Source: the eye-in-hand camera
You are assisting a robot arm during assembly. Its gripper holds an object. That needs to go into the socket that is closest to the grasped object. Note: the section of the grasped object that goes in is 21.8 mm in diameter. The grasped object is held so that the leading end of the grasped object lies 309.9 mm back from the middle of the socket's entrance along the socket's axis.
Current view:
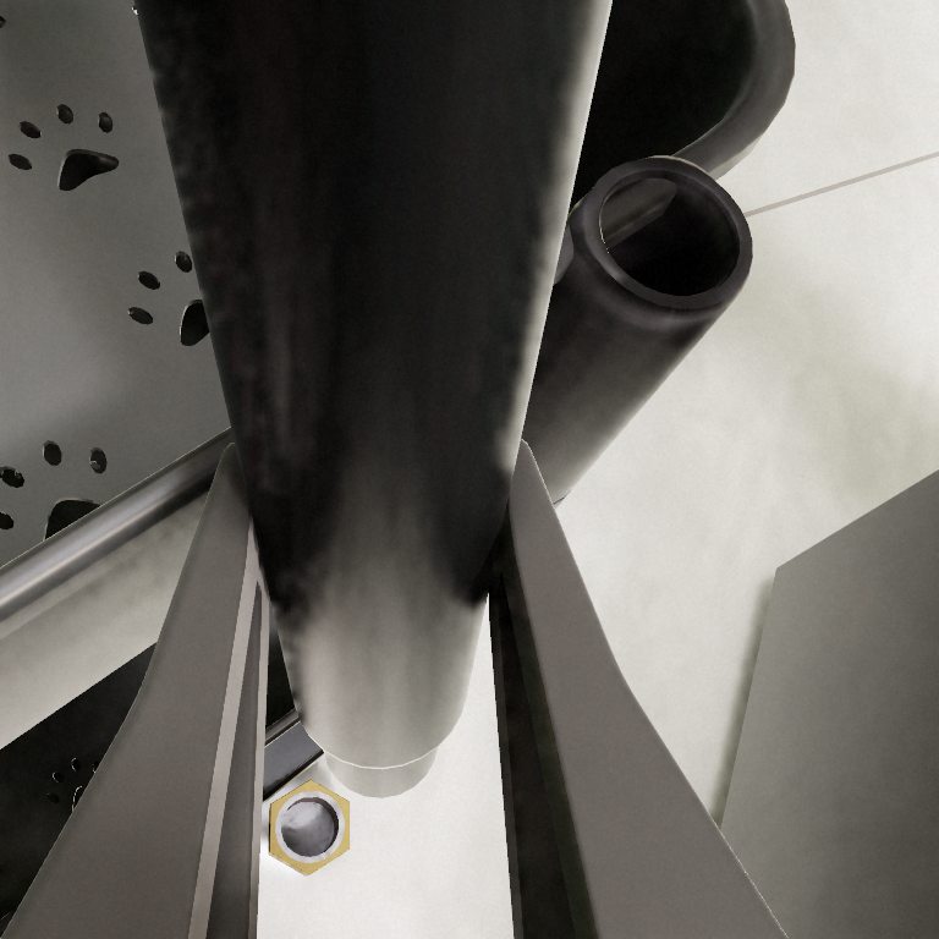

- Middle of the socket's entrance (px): [310, 826]
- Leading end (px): [380, 741]
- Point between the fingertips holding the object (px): [377, 458]
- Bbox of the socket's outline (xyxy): [281, 797, 338, 856]
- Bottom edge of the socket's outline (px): [308, 857]
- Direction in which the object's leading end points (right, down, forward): [-0.07, 0.50, 0.86]
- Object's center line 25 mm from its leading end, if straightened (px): [397, 723]
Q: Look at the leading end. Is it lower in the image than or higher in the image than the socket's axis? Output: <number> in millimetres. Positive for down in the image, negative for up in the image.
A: -0.1
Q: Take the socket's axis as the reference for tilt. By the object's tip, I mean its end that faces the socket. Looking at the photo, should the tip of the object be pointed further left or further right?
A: It should be pointed further left.
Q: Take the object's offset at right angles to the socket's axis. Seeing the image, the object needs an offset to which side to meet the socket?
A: The right
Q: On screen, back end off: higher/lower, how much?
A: Higher, 9°
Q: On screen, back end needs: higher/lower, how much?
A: Lower, 9°
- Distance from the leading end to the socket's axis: 1.9 mm
